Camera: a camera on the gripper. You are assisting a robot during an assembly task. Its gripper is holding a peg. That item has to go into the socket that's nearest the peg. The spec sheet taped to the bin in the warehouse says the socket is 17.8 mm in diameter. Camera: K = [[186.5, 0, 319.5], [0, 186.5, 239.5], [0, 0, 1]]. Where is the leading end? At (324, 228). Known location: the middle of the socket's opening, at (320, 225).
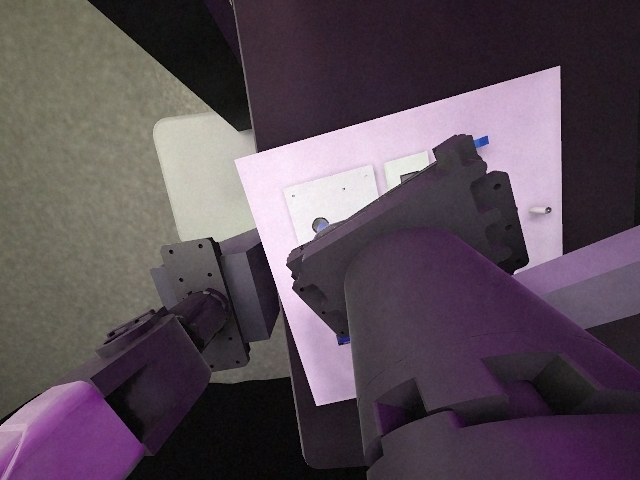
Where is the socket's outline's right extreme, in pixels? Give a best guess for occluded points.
(327, 225)

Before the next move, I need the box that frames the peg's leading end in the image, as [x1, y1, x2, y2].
[317, 222, 331, 235]

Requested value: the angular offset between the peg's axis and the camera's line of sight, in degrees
20°

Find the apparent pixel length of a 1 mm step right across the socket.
0.8

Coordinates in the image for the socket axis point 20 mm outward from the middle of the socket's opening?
(320, 228)

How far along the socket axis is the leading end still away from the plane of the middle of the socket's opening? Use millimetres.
Can't tell exactly from nearly end-on: probably 20 to 44 mm. A side view would help.

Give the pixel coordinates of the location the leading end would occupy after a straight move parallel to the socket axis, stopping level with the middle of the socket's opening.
(323, 226)
